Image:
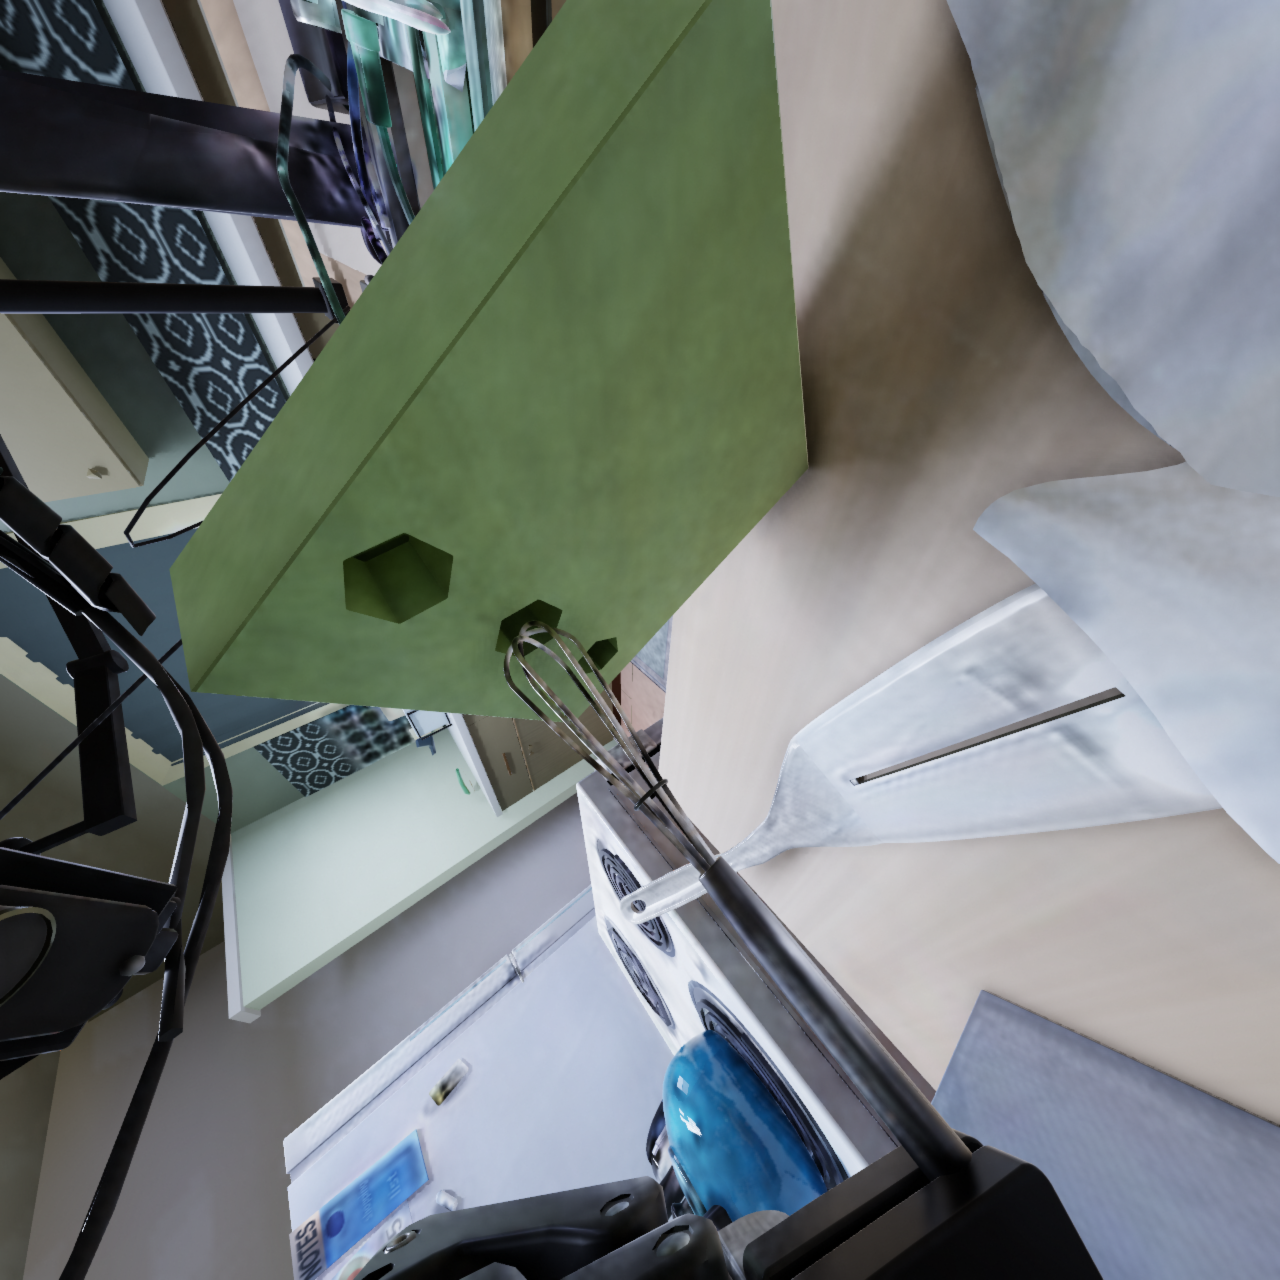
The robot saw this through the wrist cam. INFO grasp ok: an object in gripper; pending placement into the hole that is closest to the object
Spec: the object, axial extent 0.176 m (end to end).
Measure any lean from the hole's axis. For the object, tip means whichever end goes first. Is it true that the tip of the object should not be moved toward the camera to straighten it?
Yes
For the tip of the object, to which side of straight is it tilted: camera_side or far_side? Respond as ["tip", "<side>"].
["tip", "camera_side"]
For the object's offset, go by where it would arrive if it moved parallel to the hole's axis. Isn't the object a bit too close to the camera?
Yes
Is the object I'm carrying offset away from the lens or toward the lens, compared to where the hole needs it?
It's offset toward the lens.
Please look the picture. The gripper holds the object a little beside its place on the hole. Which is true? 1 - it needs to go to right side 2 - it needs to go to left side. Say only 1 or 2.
1
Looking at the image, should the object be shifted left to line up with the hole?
No
